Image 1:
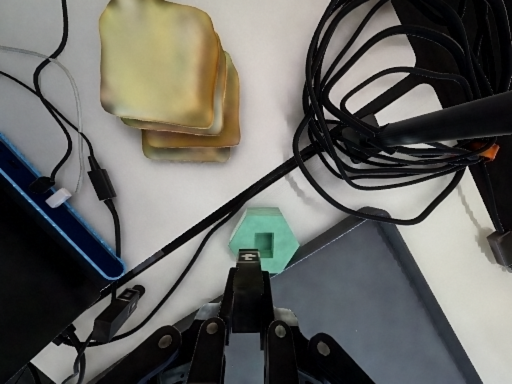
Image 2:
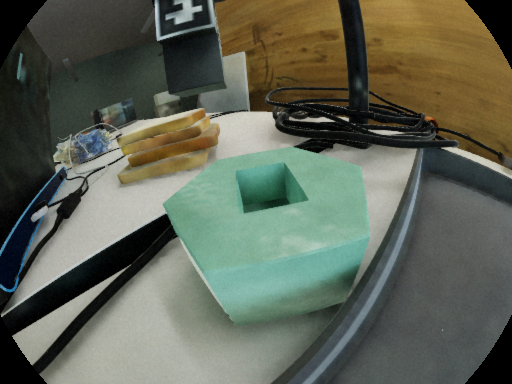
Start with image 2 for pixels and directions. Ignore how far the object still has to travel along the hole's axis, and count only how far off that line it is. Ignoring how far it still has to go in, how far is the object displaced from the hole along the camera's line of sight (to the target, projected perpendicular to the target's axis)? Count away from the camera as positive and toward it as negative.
+8.3 mm
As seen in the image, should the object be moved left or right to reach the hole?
Right
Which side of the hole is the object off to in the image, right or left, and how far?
Left, 18.4 mm
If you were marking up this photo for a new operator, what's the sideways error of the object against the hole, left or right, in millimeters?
Left, 18.4 mm
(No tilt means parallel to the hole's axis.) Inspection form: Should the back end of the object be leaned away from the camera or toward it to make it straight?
The back end should be leaned 6.3° toward the camera.
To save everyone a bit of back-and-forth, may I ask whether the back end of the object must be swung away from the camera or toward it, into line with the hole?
Toward
